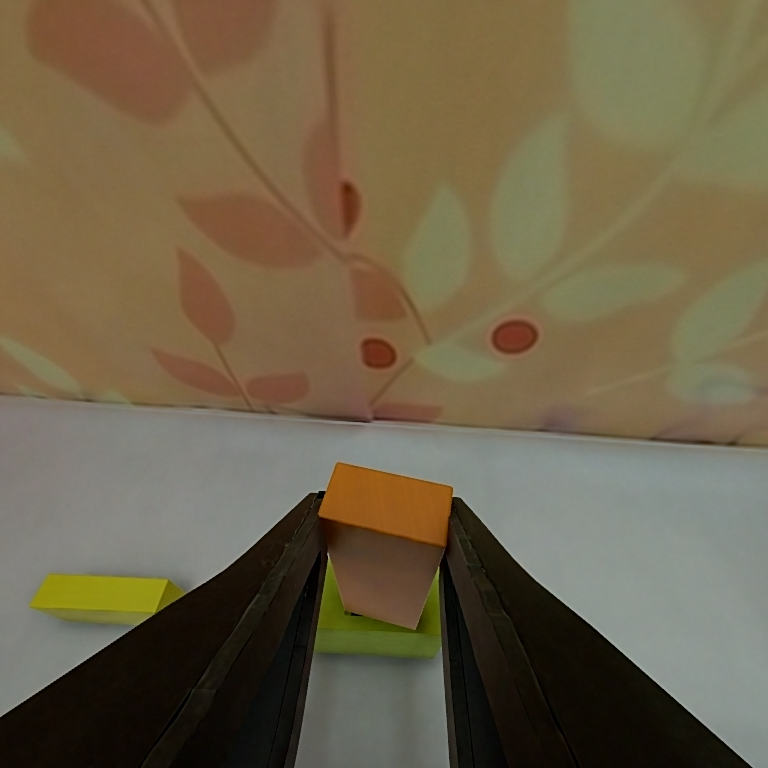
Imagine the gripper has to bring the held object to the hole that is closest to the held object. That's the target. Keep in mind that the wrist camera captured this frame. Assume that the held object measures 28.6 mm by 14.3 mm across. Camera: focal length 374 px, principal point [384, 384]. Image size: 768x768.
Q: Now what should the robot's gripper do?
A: Turn the held object 10.5 degrees counterclockwise, as seen from its rear end. Move the held object 2.8 mm up in the image. Then push it straight in.
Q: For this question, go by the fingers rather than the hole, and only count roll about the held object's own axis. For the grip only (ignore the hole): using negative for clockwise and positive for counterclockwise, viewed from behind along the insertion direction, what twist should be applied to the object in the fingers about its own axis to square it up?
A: 10.2°
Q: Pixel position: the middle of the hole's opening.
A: [383, 594]
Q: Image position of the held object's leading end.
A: [383, 600]
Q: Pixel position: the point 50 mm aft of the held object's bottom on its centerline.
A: [385, 558]
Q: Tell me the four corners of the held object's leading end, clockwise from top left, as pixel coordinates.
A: [354, 572], [421, 590], [415, 630], [344, 610]
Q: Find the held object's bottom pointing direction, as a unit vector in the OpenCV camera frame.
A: [-0.01, 0.68, 0.73]
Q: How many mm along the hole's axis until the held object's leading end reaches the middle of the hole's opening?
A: Hard to tell when looking along the axis: probably 0 to 6 mm. A side view would settle it.
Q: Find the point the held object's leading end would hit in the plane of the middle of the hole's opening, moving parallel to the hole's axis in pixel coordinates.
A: [383, 601]
